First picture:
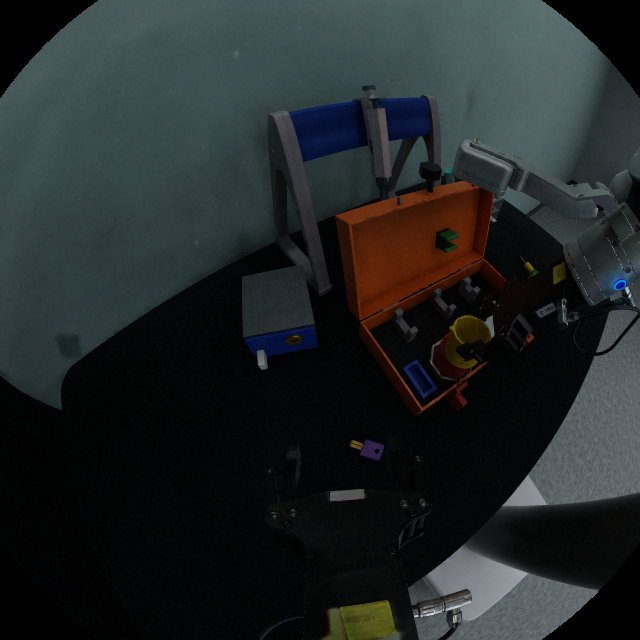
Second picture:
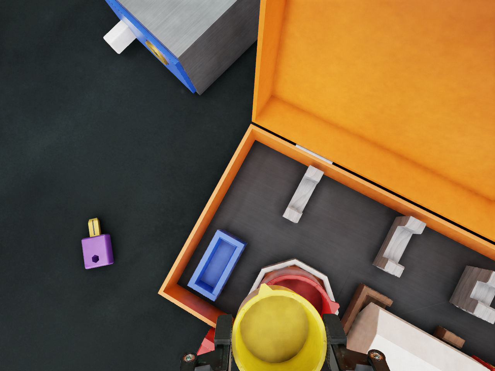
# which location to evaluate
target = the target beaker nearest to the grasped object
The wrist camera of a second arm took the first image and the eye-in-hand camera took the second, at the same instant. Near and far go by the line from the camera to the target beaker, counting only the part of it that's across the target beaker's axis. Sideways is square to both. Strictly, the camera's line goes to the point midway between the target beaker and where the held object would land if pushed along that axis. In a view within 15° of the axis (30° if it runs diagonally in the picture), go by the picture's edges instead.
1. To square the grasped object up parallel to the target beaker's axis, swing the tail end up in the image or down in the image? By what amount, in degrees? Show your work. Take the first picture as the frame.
Leading end at (461, 352)
30 mm back along its center line: (469, 338)
If it were straight, that would be at (471, 340)
The difference has a component of 3.5 px up in the image
At about 0.83 px/mm, that's 3.5 / 0.83 = 4.2 mm
Its tail end leans asin(4.2 / 30) = 8° that way, so its leading end points down in the image
=> down, 8°

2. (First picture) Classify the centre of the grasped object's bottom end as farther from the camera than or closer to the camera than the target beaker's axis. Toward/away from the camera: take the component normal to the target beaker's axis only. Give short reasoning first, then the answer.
The first picture: leading end at (461, 352), target beaker at (460, 349)
The second picture: leading end at (273, 324), target beaker at (292, 317)
Let g be the gap along the axis, d the offset away from the first picture's camera, and s the offset downward in the first picture
s ≈ 4.2 mm
In the first picture it looks -1.1 mm out along the axis: 0.58 g + 0.81 d - 0.01 s = -1.1
In the second picture it looks -12.5 mm across the axis (right is positive): 0.9 d - 0.43 s = -12.5
Solving: g = 14.8 mm, d = -11.9 mm
=> closer

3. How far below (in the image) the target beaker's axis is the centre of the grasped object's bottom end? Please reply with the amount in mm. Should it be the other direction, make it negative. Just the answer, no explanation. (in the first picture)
+4.2
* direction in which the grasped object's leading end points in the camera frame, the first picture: [0.12, 0.64, 0.76]
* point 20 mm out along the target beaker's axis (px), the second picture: (294, 327)
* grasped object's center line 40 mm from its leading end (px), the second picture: (278, 338)
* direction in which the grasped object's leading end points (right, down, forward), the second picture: [0.02, 0.25, 0.97]
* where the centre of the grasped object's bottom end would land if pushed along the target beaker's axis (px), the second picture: (273, 317)
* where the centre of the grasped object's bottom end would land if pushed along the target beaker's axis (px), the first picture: (457, 357)
